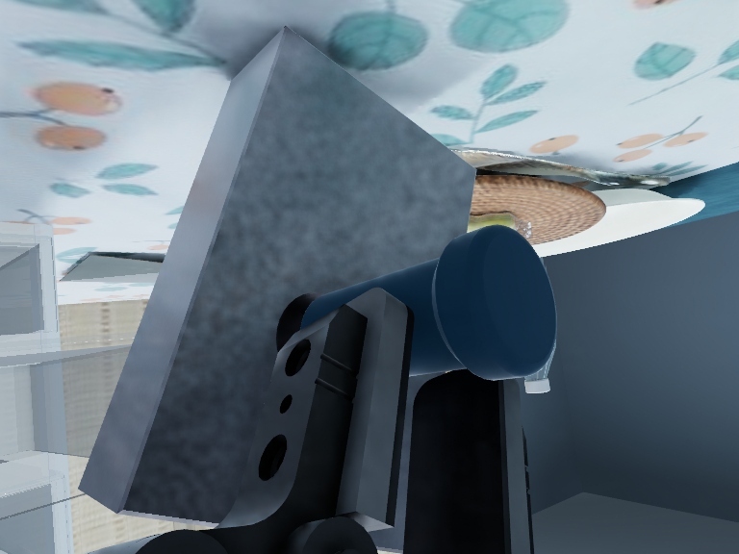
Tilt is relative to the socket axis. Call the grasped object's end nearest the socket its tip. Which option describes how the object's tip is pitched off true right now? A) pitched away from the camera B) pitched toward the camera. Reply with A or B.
B
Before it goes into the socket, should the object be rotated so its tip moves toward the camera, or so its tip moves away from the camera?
It should be rotated so its tip moves away from the camera.
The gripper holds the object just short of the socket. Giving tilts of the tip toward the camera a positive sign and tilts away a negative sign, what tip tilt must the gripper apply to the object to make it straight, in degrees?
-6°
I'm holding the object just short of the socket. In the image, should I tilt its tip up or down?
Up
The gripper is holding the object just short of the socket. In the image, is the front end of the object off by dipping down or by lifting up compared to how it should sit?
down
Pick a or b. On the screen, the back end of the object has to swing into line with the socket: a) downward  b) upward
a
